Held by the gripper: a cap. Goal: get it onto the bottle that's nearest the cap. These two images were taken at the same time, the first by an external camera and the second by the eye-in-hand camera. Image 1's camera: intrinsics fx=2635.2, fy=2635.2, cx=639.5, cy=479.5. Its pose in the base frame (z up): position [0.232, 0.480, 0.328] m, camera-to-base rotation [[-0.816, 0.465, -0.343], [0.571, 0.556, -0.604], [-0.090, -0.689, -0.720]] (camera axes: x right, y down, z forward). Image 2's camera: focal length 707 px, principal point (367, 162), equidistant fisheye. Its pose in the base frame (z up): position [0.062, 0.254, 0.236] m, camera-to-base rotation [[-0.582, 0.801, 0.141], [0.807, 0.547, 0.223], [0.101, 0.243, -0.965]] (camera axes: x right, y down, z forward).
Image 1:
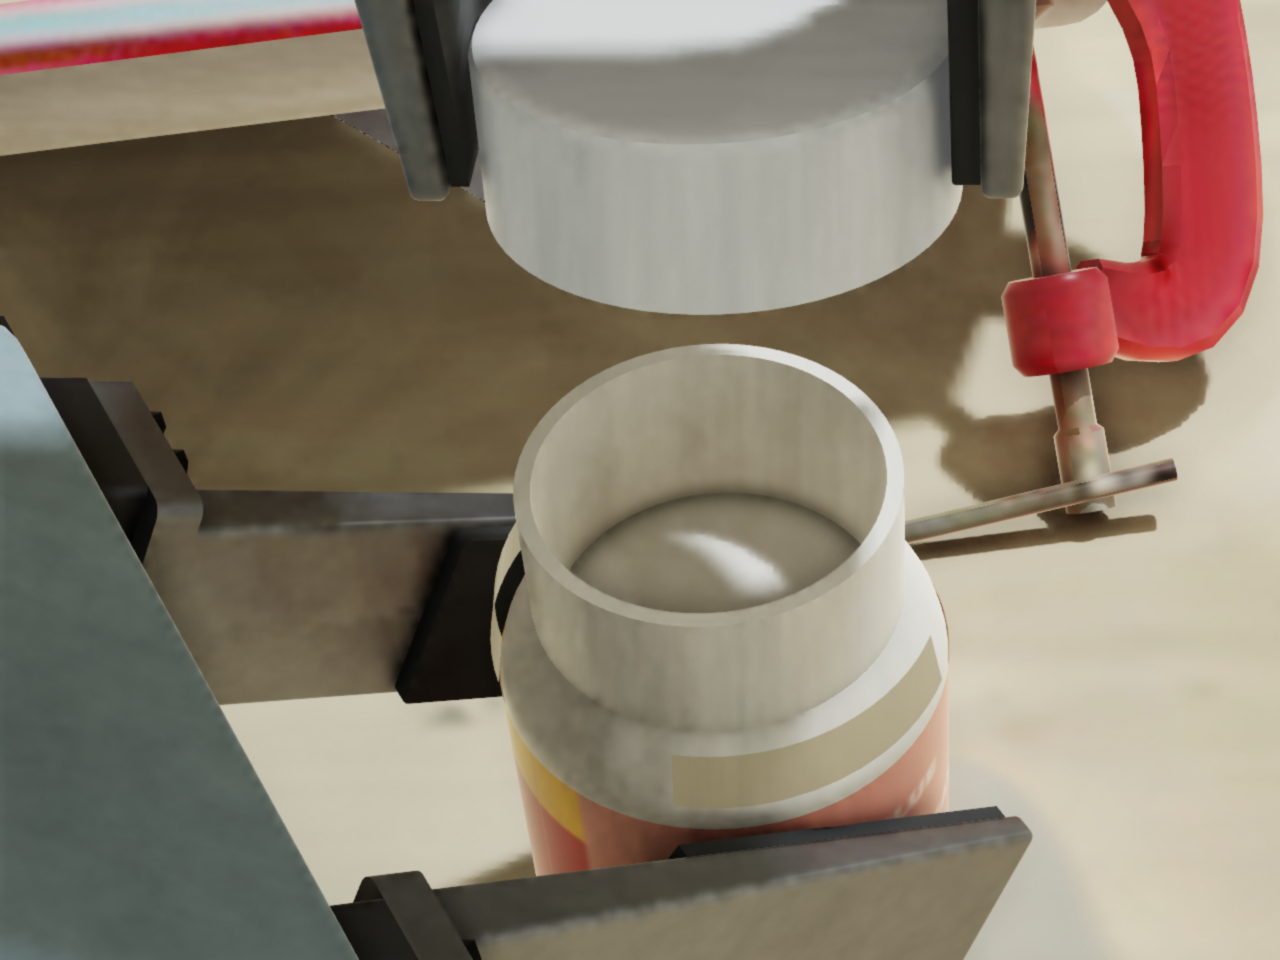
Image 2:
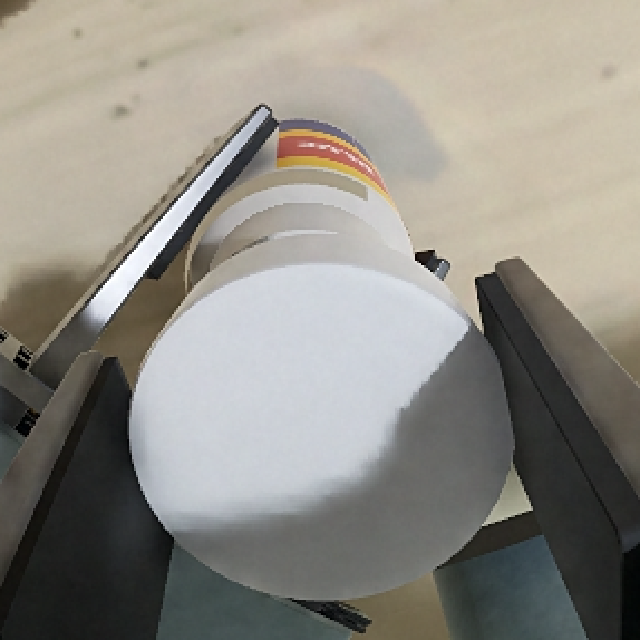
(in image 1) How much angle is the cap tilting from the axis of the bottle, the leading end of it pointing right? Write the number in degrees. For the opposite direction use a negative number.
-2

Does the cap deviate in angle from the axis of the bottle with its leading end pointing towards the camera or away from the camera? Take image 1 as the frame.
Towards

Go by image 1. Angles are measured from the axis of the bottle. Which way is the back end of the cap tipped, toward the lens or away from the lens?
Away from the lens

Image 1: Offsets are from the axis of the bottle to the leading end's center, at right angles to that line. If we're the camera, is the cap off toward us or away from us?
away from us

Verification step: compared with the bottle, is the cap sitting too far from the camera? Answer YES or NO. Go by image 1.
YES
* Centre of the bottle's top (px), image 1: (707, 476)
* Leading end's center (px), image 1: (722, 186)
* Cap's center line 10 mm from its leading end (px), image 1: (718, 105)
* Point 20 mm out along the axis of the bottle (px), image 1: (694, 354)
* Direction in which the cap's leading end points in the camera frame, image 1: [0.07, 0.81, 0.59]
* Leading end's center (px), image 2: (321, 396)
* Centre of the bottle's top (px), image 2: (306, 333)
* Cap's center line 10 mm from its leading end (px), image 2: (321, 423)
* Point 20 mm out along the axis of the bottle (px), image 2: (308, 383)
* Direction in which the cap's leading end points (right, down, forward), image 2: [-0.06, -0.07, 1.00]
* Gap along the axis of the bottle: 38.0 mm
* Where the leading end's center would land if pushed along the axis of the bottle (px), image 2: (313, 296)
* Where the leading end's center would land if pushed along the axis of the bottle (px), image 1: (744, 428)
